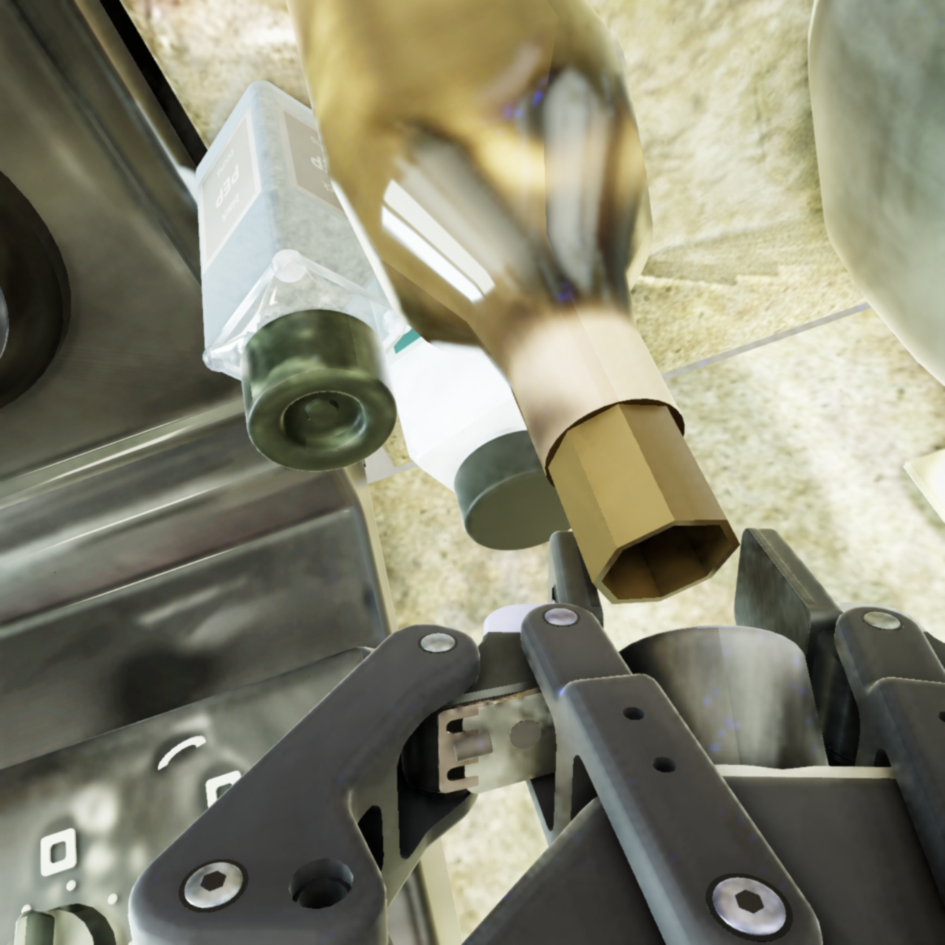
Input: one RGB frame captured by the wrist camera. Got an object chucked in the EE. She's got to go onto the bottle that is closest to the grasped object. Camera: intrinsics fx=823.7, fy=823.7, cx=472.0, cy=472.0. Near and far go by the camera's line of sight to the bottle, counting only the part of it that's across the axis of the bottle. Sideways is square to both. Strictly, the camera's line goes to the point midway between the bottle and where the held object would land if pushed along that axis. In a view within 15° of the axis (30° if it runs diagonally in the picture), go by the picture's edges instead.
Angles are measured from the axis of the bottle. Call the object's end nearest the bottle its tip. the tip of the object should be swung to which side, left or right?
left
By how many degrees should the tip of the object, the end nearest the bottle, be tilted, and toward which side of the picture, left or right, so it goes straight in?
15° to the left
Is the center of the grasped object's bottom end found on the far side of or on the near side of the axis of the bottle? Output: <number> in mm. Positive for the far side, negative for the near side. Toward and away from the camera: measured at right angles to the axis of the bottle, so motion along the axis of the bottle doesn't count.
7.1
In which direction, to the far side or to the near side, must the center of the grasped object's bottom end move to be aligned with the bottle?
Near side
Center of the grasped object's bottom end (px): [702, 660]
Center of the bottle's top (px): [667, 563]
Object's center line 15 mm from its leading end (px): [716, 754]
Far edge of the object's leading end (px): [716, 691]
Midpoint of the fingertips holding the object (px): [657, 570]
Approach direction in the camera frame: [-0.24, -0.76, 0.61]
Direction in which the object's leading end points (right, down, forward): [0.02, -0.83, 0.56]
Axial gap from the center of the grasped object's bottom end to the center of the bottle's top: 14.7 mm
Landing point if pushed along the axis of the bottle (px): [668, 584]
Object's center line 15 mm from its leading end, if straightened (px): [743, 749]
